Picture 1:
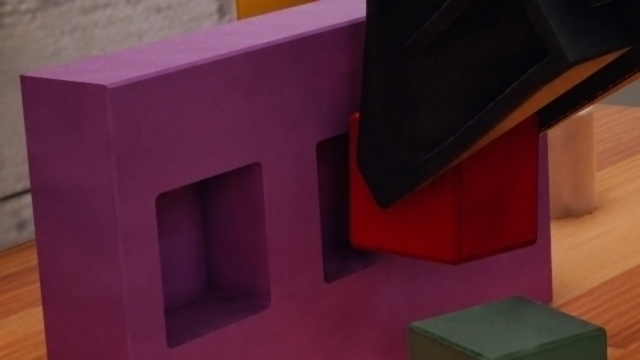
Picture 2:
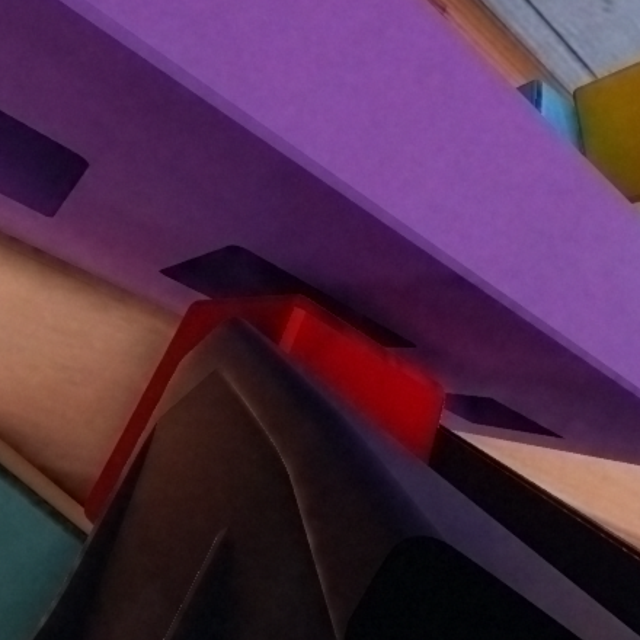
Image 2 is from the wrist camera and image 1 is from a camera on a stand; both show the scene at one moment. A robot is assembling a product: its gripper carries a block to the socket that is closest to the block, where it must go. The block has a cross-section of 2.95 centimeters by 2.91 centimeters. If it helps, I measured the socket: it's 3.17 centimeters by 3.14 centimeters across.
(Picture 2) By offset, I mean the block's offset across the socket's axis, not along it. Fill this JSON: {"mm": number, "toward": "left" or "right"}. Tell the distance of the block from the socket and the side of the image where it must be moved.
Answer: {"mm": 7, "toward": "left"}
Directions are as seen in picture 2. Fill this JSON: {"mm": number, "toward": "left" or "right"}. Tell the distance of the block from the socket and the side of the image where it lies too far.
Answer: {"mm": 7, "toward": "right"}
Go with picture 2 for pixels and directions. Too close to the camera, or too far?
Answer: Too close.
